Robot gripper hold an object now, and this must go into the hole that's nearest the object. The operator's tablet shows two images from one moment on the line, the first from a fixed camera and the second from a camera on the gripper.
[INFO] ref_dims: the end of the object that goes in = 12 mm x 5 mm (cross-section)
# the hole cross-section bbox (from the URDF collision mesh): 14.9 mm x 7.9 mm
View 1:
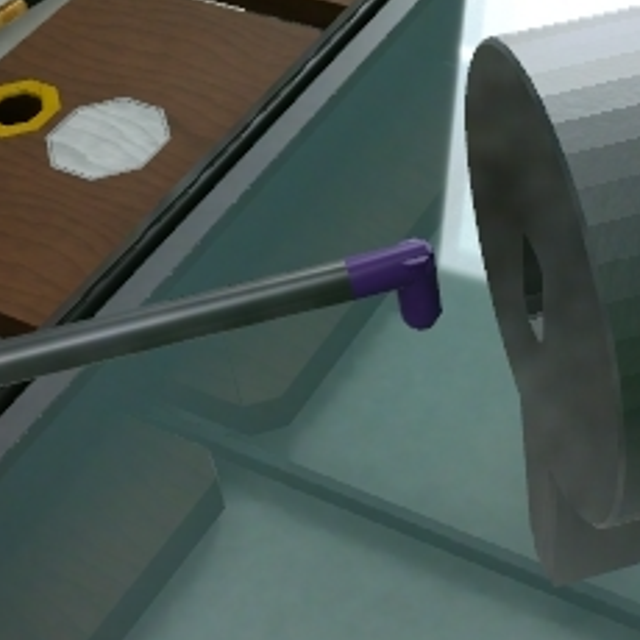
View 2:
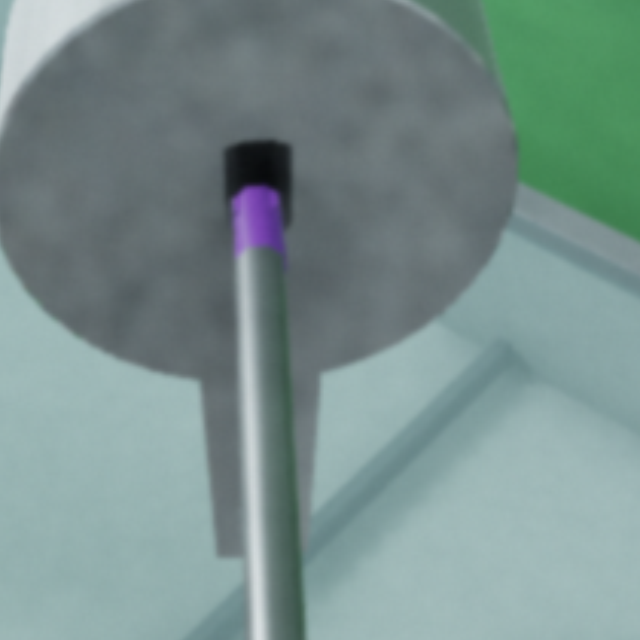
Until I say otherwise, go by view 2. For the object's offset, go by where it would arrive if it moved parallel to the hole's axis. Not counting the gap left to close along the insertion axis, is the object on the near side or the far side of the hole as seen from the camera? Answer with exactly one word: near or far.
near

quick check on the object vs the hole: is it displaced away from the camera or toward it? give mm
toward the camera, 5.4 mm

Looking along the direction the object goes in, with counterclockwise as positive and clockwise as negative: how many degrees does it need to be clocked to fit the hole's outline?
-5°

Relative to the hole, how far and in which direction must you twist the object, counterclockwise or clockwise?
Twist it 5° clockwise.

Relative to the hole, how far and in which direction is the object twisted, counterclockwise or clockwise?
It's twisted 5° counterclockwise.
